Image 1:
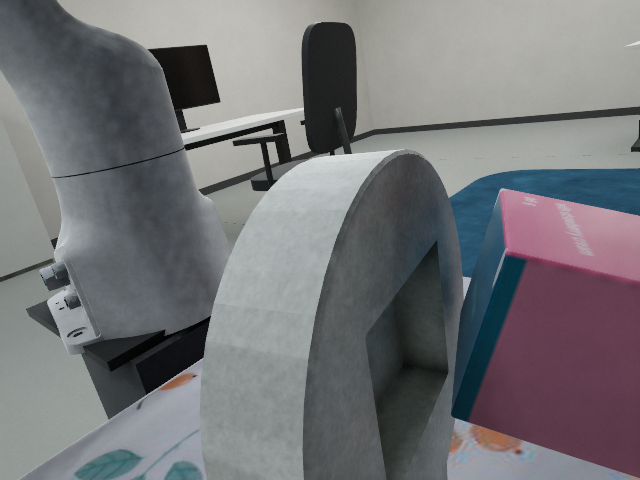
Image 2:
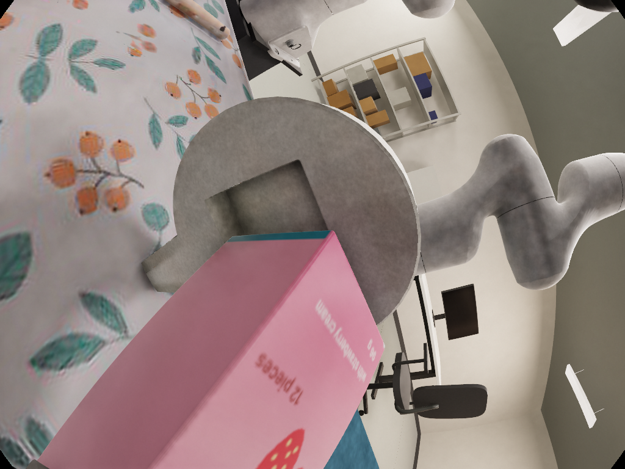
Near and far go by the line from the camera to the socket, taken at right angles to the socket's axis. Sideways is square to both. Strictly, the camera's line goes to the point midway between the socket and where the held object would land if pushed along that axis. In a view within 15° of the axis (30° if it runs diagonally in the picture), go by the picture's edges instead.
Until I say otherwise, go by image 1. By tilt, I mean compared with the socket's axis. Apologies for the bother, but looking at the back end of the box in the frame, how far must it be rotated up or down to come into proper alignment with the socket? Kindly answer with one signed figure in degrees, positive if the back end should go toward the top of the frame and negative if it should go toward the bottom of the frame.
+10°

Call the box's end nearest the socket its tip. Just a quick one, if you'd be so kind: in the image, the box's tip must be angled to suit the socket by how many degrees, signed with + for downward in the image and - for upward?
+10°

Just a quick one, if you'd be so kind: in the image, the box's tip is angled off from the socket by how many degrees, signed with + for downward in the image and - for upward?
-10°

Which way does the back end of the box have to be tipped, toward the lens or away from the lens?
Toward the lens

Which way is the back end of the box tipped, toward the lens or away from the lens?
Away from the lens

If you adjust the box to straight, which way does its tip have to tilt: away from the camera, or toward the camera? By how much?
Away from the camera, 18 degrees

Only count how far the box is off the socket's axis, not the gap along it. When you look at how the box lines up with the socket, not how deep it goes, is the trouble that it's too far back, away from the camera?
Yes

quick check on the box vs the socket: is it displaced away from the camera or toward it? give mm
away from the camera, 6.2 mm

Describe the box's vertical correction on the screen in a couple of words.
Move it down
